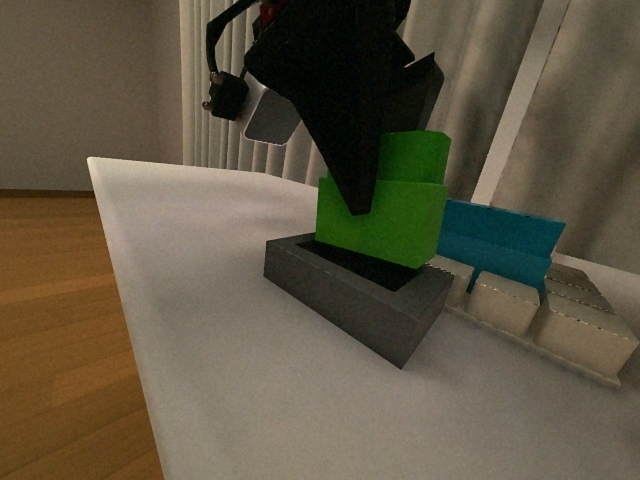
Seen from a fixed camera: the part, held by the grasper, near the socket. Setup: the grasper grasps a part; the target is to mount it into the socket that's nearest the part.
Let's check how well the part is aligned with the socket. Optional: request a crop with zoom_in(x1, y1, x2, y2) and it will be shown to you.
zoom_in(250, 90, 540, 380)
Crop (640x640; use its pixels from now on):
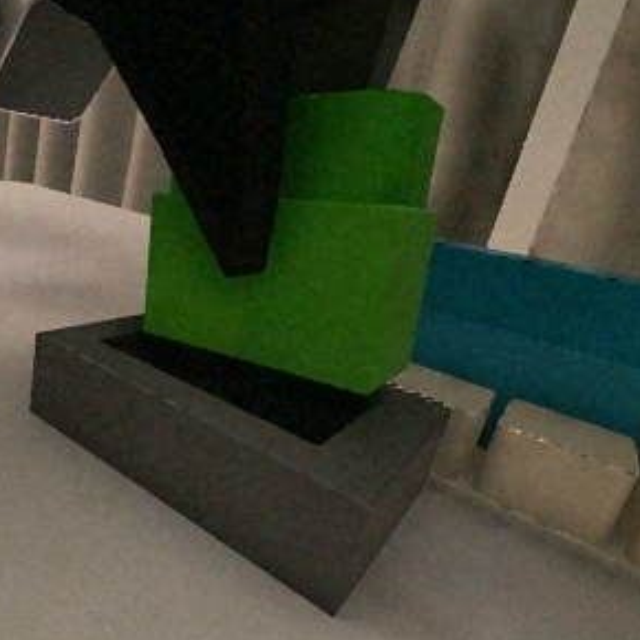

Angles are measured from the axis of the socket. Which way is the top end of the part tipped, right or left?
It's tipped left.

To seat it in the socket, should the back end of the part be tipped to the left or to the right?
right

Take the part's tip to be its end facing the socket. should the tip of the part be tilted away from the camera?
yes

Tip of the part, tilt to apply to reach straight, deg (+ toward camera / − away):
-3°

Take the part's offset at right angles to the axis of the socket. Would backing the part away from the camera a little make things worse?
Yes

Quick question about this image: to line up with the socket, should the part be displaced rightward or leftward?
It should be displaced leftward.

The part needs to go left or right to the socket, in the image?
Left

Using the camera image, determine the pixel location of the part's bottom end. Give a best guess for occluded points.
(267, 348)

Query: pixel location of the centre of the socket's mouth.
(229, 371)

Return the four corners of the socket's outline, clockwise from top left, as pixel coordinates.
(97, 340), (172, 323), (373, 405), (319, 447)

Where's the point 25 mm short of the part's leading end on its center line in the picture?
(279, 252)

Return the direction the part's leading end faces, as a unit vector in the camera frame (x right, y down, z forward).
[-0.07, 0.97, 0.24]

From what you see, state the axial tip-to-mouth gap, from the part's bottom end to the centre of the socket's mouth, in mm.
7.5 mm

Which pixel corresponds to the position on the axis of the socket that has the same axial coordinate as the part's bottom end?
(234, 344)

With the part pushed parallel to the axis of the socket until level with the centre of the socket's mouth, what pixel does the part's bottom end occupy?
(260, 374)
